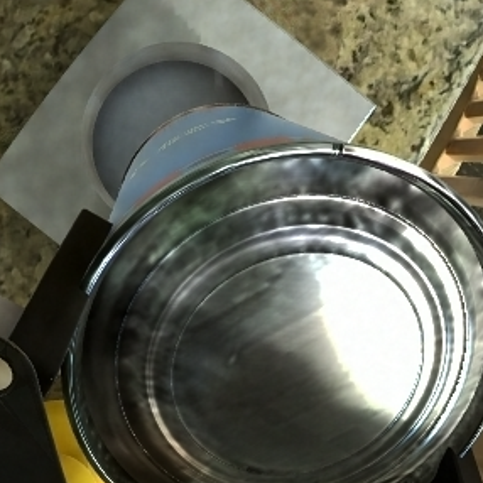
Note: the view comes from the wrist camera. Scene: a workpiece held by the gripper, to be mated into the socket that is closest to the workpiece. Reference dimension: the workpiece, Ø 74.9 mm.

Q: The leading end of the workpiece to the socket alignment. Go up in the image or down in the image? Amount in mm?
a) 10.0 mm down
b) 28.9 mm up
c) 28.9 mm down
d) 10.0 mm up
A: b
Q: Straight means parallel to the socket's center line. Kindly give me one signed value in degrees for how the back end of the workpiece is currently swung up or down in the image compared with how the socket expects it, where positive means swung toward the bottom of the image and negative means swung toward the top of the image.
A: +11°
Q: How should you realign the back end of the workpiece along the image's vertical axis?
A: Tilt it up
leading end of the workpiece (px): (227, 213)
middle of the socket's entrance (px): (177, 136)
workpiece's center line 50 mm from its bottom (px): (248, 260)
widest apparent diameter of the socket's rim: 193 px
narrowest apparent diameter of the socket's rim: 191 px
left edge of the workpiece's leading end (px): (117, 214)
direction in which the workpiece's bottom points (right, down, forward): [-0.19, -0.21, 0.96]
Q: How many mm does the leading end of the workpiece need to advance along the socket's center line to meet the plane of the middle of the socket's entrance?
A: Unclear when looking along the axis: probably 15 to 38 mm. A look from the side would help.
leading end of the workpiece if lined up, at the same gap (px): (178, 128)
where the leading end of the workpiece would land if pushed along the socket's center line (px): (219, 209)
